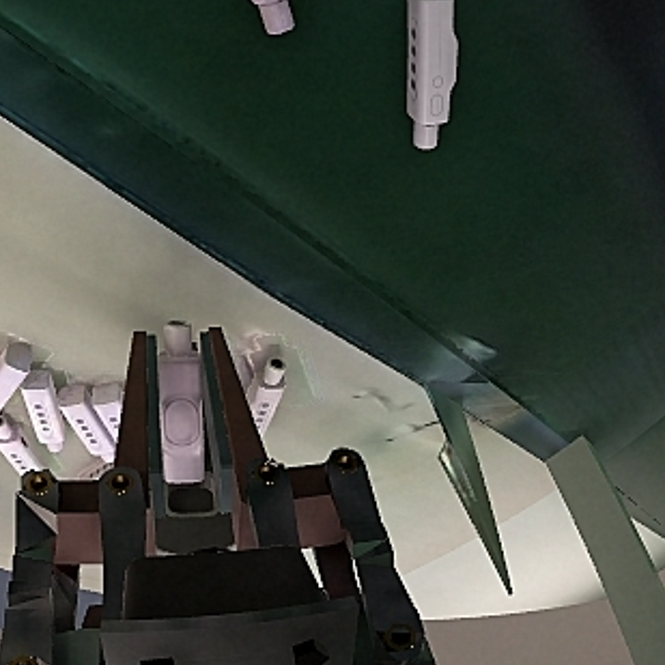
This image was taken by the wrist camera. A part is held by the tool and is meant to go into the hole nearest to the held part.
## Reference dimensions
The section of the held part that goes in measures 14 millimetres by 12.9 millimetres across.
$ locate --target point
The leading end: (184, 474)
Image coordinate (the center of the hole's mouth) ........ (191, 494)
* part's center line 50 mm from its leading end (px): (178, 343)
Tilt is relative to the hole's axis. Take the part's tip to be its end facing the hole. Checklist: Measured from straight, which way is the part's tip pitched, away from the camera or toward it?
The tip is pitched 29° toward the camera.
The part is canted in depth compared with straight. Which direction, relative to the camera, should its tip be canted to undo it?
Away from the camera
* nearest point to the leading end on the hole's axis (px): (191, 488)
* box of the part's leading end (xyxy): [164, 465, 204, 484]
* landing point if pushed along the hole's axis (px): (184, 480)
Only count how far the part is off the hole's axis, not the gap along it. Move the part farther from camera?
No
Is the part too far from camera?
Yes
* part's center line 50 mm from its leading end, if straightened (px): (182, 389)
